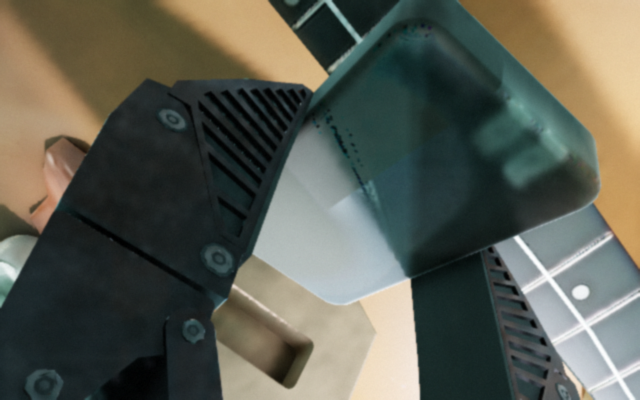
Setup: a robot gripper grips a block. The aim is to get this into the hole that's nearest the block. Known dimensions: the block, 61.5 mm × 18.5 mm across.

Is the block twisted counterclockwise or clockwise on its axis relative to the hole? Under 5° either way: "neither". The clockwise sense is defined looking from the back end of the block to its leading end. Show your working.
Across its leading end, its midline runs from (220, 209) to (336, 287)
Matched to the hole, that would run from (225, 203) to (334, 294)
So it's rolled about 7° counterclockwise
Answer: Counterclockwise

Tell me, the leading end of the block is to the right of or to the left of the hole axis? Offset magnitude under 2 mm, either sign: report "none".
Right

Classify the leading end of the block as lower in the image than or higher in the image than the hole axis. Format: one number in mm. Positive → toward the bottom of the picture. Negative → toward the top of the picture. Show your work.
Leading end at (281, 250), hole at (241, 322)
Gap along the axis ≈ 35.9 mm
Pushed straight in, it lands at (250, 279)
Its miss has a component of 44.1 px toward the top of the picture
Scale that way ≈ 2.29 px/mm
Offset = 44.1 / 2.29 = 19.3 mm
Answer: -19.3

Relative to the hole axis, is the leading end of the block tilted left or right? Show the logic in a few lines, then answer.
Leading end at (281, 250)
50 mm back along its center line: (363, 195)
If it were straight, that would be at (345, 189)
The difference has a component of 19.8 px right
At about 3.04 px/mm, that's 19.8 / 3.04 = 6.5 mm
Its back end leans asin(6.5 / 50) = 7° that way, so its leading end points left
Answer: Left

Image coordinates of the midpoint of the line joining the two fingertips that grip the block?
(368, 180)

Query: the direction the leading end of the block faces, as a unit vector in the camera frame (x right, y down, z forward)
[-0.55, 0.41, 0.73]

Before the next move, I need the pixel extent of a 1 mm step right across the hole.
2.3

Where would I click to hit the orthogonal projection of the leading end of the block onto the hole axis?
(272, 299)
